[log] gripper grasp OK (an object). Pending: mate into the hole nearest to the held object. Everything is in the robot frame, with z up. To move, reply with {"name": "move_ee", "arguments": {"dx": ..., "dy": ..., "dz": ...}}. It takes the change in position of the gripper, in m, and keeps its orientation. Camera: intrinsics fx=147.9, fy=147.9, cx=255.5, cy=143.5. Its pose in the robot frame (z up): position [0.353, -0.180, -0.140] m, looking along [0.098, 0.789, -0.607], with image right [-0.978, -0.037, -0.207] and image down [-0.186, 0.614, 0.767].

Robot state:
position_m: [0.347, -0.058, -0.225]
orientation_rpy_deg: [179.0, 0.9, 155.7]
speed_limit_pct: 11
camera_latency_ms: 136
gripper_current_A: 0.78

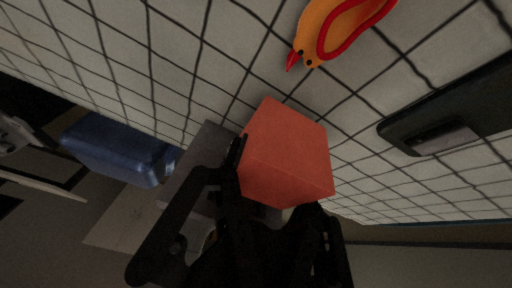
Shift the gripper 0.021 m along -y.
{"name": "move_ee", "arguments": {"dx": 0.000, "dy": -0.021, "dz": 0.000}}

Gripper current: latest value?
0.78 A
